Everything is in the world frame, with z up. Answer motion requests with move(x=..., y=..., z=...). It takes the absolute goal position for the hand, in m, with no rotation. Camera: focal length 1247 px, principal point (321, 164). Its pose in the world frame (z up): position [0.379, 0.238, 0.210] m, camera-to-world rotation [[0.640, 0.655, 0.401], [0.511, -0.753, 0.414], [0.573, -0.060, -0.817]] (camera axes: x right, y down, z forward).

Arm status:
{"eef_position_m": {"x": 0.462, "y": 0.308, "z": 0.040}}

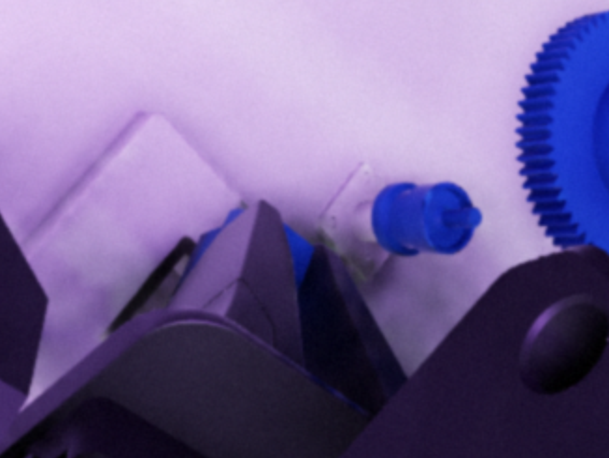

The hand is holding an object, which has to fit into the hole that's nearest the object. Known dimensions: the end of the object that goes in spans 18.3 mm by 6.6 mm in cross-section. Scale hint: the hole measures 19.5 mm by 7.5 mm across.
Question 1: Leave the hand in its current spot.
move(x=0.462, y=0.308, z=0.040)
